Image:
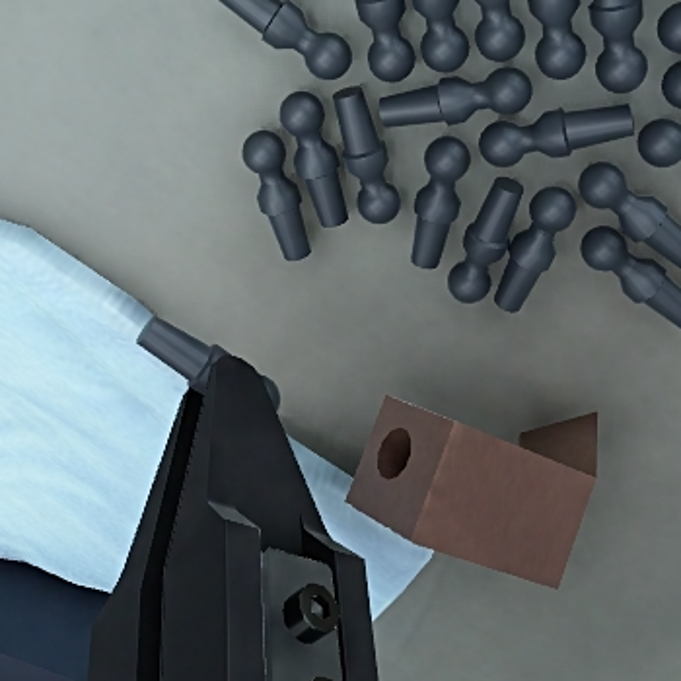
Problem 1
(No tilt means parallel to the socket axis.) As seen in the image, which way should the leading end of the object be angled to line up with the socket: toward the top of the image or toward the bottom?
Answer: top
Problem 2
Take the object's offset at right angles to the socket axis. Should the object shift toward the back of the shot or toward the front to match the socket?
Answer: Toward the front
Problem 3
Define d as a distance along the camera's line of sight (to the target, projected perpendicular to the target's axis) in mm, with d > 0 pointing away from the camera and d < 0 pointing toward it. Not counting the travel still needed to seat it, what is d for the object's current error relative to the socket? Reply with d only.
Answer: 2.4
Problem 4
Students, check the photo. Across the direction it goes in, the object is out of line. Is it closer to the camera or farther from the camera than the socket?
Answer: Farther
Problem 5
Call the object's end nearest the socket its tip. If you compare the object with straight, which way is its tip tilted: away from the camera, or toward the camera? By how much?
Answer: Toward the camera, 10 degrees
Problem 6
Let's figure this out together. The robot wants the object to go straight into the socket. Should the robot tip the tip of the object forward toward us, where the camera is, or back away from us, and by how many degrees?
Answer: Back away from us, 10 degrees.
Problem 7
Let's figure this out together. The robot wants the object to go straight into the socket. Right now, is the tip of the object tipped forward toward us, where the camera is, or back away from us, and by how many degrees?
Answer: Forward toward us, 10 degrees.
